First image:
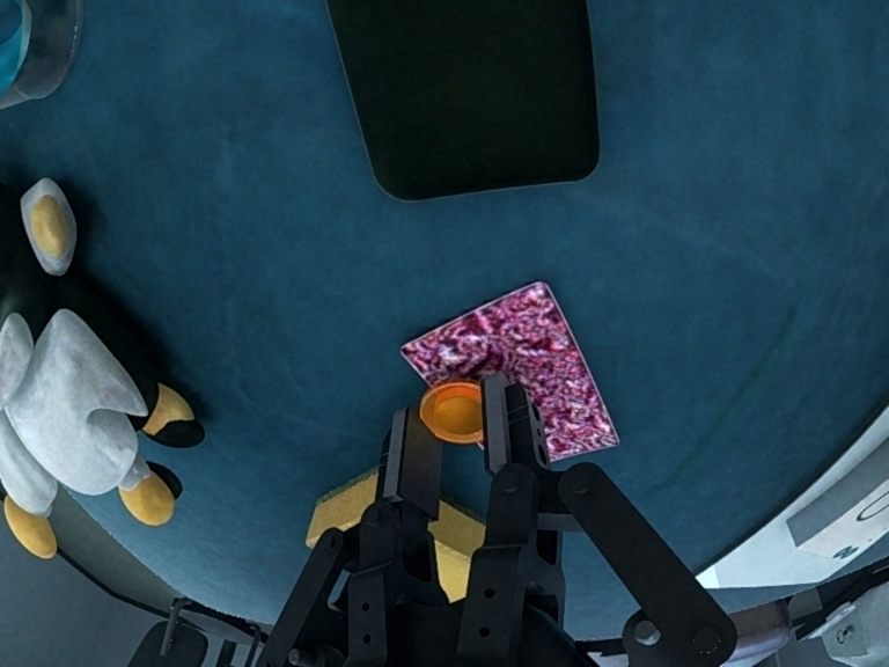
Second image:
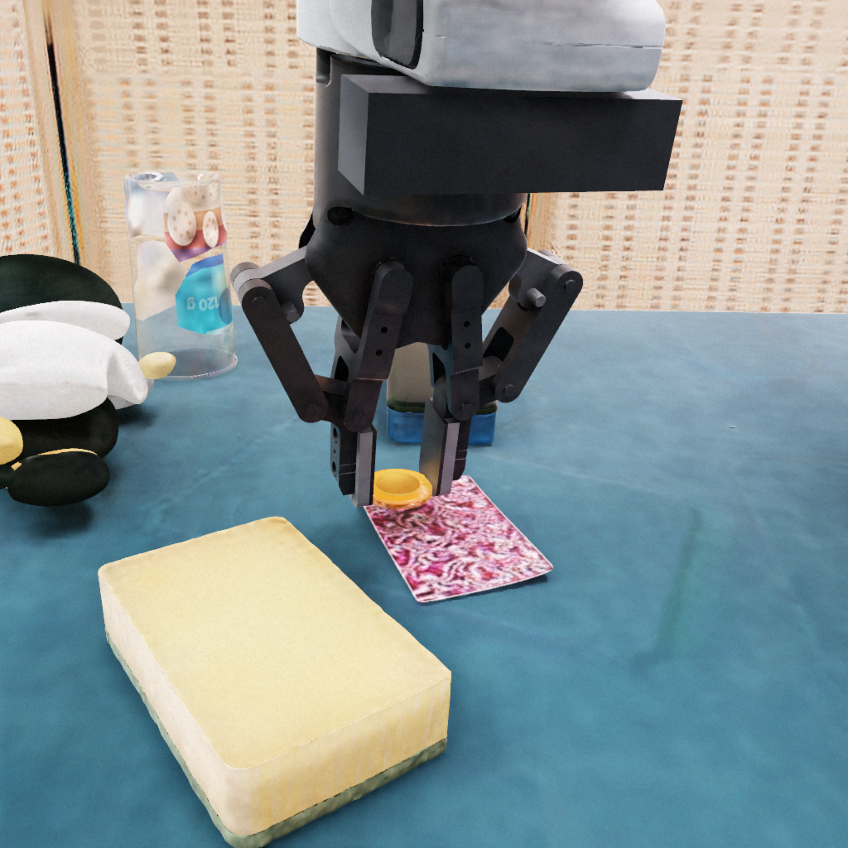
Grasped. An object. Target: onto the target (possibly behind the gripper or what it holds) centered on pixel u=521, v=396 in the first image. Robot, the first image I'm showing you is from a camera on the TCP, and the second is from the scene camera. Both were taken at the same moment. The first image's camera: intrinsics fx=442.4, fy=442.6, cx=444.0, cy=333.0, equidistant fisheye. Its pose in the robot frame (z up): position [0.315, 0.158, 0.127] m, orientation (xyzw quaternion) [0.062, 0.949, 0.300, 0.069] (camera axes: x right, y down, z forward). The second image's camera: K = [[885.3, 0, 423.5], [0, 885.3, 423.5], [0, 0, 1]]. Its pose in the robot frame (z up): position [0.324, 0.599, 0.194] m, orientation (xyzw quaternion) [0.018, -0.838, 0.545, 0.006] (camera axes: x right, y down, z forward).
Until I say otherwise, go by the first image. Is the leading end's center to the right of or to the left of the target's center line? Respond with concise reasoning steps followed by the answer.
Leading end at [462, 406], target at [521, 396]
Gap along the axis ≈ 12.2 mm
Pushed straight on, it lands at [464, 384]
Its miss has a component of 57.7 px to the left
Scale that way ≈ 2.6 px/mm
Offset = 57.7 / 2.6 = 22.2 mm
Answer: left
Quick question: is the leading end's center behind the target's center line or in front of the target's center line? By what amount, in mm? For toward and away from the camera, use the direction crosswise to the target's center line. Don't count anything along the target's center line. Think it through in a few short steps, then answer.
The first image: leading end at [462, 406], target at [521, 396]
The second image: leading end at [397, 494], target at [446, 531]
Let g be the gap along the axis, d the offset away from the first image's camera, and s the offset to the right in the first image
s ≈ -22.2 mm
In the first image it looks 2.4 mm out along the axis: 0.69 g + 0.72 d + 0.07 s = 2.4
In the second image it looks 14.6 mm out along the axis: 0.86 g - 0.51 d - 0.04 s = 14.6
Solving: g = 12.2 mm, d = -6.2 mm
Answer: in front, 6.2 mm
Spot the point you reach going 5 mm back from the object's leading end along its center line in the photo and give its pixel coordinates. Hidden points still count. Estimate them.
[461, 416]
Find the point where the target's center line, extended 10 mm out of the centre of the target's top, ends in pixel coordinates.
[522, 415]
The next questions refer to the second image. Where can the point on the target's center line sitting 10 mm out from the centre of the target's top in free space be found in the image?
[447, 510]
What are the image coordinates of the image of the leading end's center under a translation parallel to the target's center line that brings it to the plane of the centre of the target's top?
[396, 519]
